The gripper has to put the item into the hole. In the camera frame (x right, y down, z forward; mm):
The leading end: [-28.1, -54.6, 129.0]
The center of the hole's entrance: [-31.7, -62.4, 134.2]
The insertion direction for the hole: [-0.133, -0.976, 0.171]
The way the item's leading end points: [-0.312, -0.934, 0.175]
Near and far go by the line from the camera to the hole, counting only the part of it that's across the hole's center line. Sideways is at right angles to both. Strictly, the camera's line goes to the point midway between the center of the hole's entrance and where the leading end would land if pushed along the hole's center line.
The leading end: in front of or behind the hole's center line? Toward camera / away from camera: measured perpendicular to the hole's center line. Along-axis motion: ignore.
in front

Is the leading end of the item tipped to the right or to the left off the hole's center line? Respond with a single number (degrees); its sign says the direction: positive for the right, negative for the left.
-10

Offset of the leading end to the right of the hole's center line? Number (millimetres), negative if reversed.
1.9

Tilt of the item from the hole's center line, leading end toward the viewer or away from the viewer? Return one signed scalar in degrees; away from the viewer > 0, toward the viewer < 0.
2
